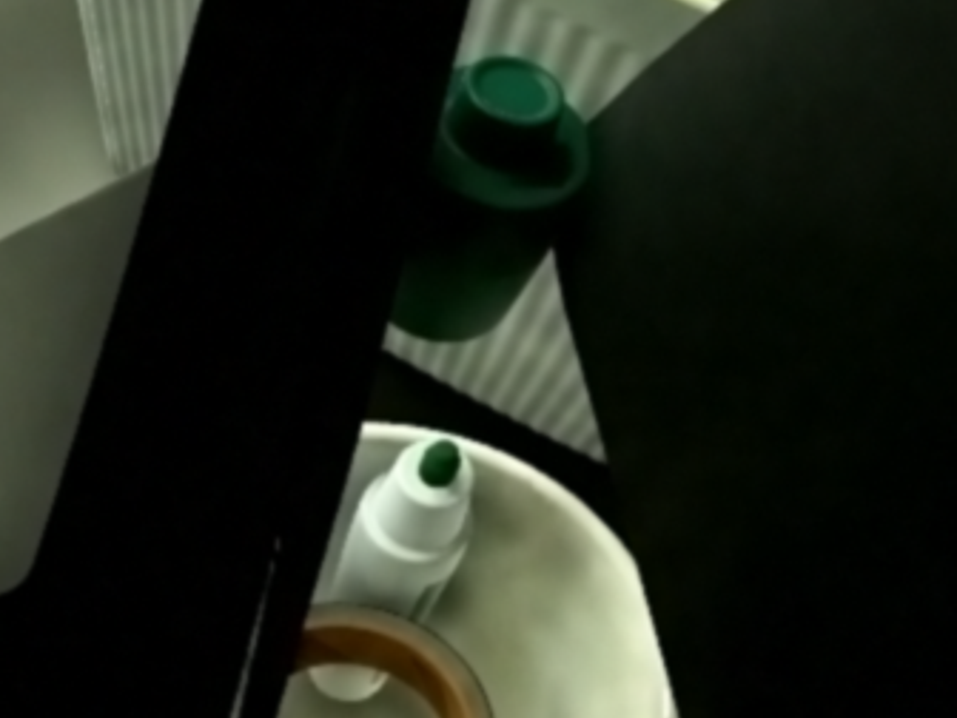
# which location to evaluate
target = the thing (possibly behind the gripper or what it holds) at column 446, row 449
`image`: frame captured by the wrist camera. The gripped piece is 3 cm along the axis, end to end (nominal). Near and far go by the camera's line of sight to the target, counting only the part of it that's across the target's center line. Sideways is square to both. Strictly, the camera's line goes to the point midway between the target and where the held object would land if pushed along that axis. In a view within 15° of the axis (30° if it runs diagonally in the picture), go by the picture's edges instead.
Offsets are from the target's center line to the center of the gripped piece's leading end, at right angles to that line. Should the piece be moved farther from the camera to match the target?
No

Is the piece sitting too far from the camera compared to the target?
Yes

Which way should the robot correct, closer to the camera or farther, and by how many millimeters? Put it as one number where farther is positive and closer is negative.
-4.3 mm

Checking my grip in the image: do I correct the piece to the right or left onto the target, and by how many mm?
Right, 9.2 mm

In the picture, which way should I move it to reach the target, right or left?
right

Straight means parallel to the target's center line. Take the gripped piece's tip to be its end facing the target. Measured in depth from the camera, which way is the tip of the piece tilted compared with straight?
Toward the camera

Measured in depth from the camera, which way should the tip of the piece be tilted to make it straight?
Away from the camera

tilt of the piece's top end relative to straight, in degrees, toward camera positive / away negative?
-4°
